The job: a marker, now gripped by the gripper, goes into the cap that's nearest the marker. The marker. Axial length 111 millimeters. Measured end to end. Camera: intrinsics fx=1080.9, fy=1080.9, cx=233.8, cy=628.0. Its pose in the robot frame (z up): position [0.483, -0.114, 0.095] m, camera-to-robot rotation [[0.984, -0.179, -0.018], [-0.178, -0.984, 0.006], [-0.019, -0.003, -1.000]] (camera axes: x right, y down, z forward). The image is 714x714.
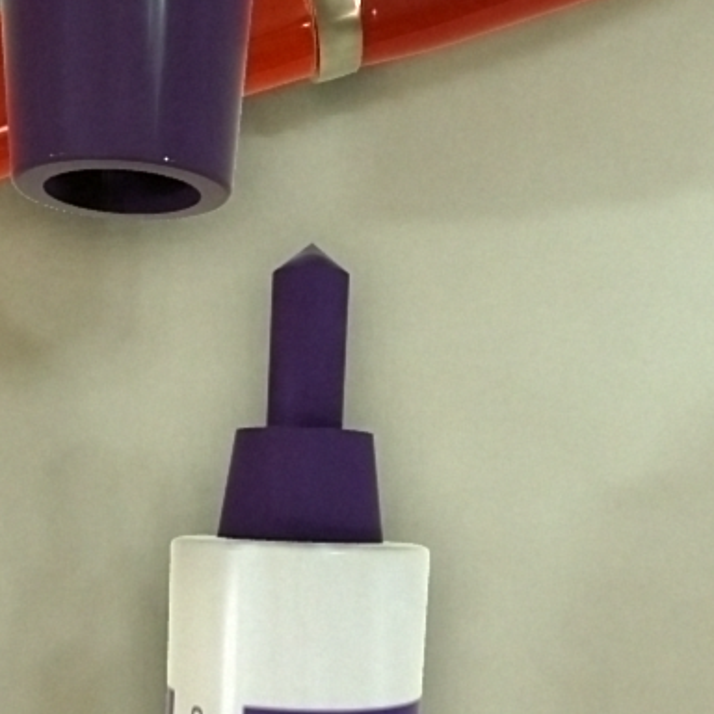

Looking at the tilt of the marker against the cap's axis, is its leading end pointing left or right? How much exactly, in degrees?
0°
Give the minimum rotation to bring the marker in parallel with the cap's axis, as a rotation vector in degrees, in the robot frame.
[0, 0, 0]
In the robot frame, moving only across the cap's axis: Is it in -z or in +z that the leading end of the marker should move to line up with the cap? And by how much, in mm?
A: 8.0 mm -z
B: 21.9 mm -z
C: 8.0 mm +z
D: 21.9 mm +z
A
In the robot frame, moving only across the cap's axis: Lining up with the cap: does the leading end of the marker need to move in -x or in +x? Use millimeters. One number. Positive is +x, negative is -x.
-12.8
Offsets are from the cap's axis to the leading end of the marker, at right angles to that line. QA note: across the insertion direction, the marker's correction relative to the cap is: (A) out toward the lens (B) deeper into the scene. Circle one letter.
B
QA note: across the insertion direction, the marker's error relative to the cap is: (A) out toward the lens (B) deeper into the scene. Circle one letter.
A
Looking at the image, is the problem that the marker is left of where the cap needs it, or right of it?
It's right of it.
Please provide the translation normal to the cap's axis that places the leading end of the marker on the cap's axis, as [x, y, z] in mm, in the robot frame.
[-12.8, 3.8, -8.0]
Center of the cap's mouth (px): (122,193)
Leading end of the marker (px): (312,242)
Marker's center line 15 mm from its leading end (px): (302,478)
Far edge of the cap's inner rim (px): (128,214)
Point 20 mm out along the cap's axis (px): (116,476)
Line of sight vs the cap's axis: 75°
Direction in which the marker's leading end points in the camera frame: [0.04, -0.99, -0.11]
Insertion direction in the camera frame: [0.04, -0.99, -0.11]
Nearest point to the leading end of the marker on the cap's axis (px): (121,264)
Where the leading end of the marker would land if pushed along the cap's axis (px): (315,162)
